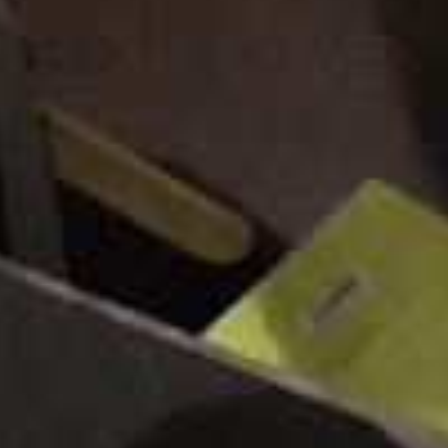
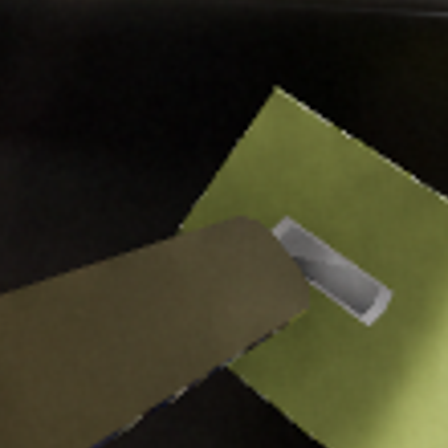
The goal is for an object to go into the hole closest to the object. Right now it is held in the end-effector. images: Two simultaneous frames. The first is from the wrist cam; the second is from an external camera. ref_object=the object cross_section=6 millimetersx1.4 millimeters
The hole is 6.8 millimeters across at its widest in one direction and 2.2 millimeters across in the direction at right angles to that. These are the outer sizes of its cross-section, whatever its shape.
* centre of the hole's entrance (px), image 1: [333, 300]
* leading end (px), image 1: [242, 251]
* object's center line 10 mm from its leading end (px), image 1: [156, 201]
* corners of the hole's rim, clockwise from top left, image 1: [304, 315], [355, 269], [362, 284], [311, 330]
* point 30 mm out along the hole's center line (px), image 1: [101, 175]
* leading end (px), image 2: [279, 260]
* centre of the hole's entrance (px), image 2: [326, 269]
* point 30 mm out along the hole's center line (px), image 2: [185, 242]
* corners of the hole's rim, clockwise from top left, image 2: [290, 222], [384, 290], [364, 318], [271, 250]
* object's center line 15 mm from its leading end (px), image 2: [186, 304]
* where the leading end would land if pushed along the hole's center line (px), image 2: [325, 268]
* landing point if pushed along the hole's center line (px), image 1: [334, 299]

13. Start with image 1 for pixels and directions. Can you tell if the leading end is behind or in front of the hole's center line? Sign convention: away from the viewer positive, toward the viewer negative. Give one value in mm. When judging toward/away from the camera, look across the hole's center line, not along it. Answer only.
0.0

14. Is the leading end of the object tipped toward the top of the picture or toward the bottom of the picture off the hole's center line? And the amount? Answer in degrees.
1.5° down

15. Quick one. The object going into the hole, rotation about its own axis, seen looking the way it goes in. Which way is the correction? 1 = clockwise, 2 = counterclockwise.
2

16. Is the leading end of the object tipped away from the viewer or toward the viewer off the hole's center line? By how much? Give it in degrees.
10.4° toward

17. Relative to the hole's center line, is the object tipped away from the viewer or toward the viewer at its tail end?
away

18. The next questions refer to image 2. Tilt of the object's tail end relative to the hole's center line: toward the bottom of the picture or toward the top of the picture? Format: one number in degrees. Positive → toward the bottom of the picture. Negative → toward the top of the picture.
9.8
